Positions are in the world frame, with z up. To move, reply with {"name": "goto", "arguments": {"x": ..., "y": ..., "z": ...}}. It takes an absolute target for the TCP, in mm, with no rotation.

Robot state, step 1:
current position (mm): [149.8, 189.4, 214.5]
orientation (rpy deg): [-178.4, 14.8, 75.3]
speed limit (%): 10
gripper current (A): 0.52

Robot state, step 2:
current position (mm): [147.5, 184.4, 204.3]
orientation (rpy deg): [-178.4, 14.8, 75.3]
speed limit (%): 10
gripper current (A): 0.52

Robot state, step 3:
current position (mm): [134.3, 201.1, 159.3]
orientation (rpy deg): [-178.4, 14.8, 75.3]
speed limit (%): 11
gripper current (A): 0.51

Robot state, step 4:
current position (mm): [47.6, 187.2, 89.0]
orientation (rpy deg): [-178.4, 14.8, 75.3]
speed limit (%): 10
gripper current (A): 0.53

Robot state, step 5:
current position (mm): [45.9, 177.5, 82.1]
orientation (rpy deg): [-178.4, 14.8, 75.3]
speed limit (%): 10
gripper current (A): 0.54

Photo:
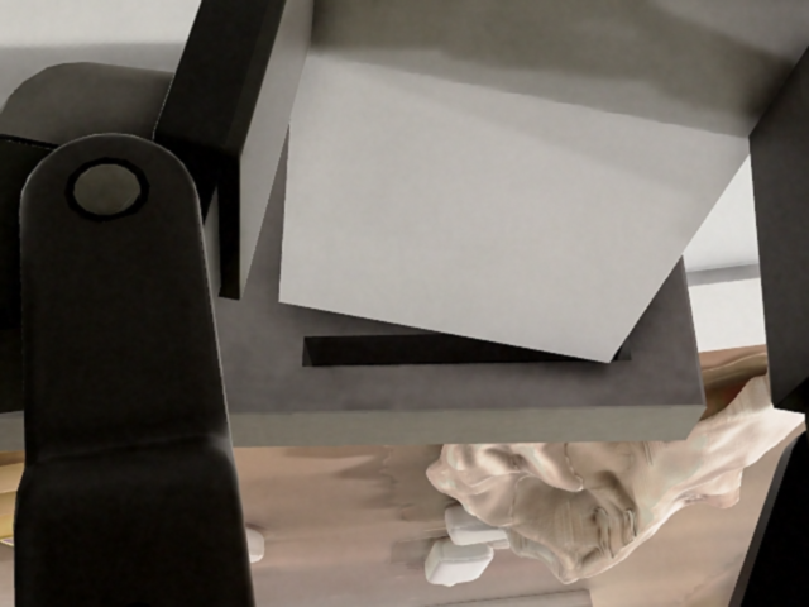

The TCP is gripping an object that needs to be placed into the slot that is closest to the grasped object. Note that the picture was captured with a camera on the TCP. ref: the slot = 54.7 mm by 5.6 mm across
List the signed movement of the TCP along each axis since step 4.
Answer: [-1.7, -9.7, -6.9]

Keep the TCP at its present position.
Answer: {"name": "goto", "arguments": {"x": 45.9, "y": 177.5, "z": 82.1}}
